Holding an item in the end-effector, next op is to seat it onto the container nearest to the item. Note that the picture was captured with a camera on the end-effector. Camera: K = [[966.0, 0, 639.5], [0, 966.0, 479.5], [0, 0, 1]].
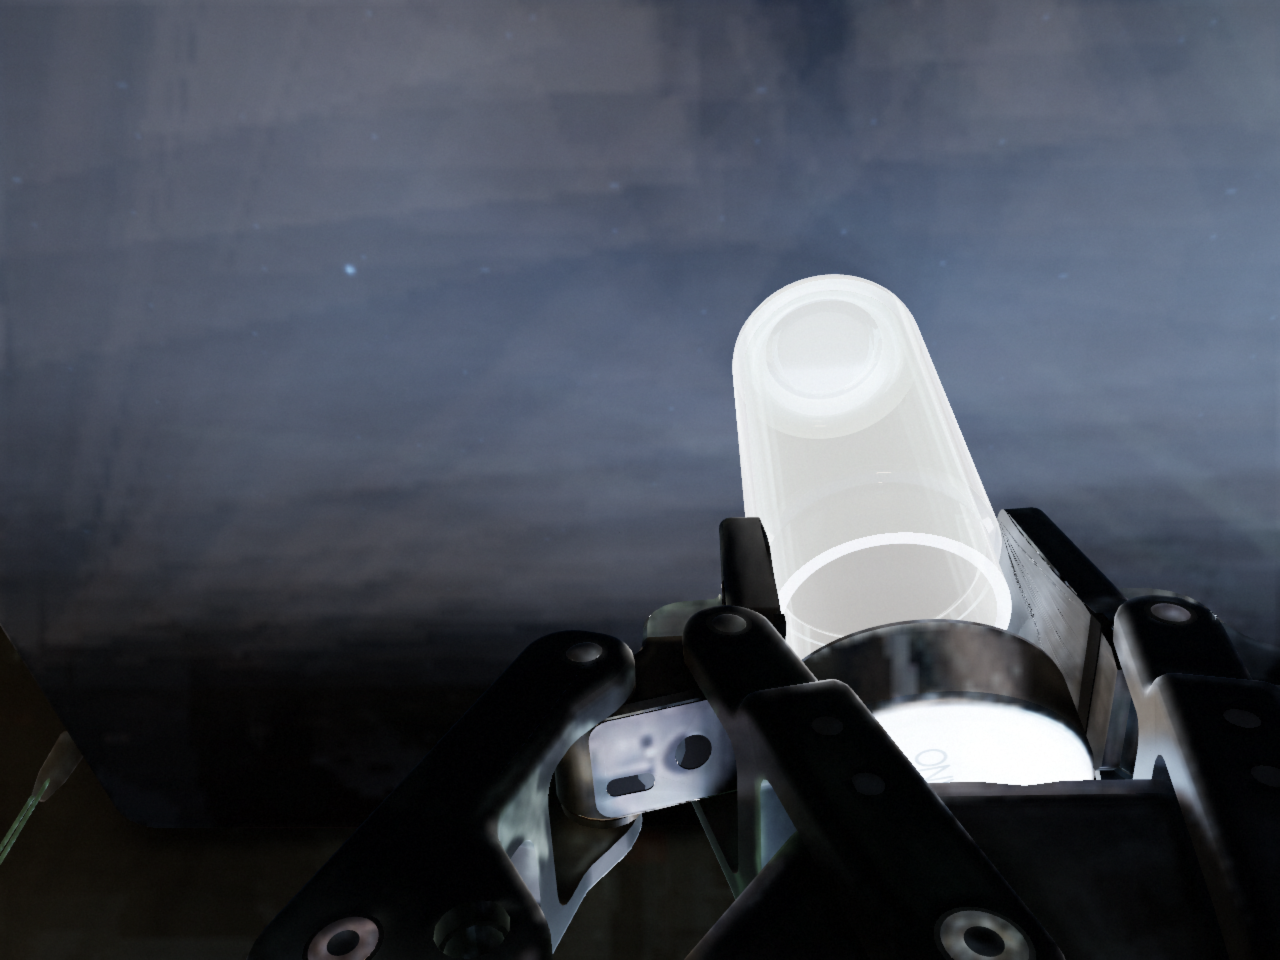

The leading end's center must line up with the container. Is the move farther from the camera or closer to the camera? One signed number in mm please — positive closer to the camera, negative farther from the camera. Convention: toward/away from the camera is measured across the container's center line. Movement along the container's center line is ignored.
2.6

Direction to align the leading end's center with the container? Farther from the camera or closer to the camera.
Closer

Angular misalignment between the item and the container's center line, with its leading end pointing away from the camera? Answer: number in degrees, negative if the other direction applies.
-3.8

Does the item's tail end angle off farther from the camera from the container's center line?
Yes

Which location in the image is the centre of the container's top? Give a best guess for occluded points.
(888, 623)

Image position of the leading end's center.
(911, 715)

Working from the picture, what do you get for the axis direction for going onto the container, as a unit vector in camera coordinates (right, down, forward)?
[0.04, -0.60, 0.80]

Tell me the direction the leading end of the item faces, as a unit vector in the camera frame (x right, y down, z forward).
[0.02, -0.65, 0.76]

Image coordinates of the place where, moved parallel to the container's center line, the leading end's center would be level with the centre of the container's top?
(892, 633)
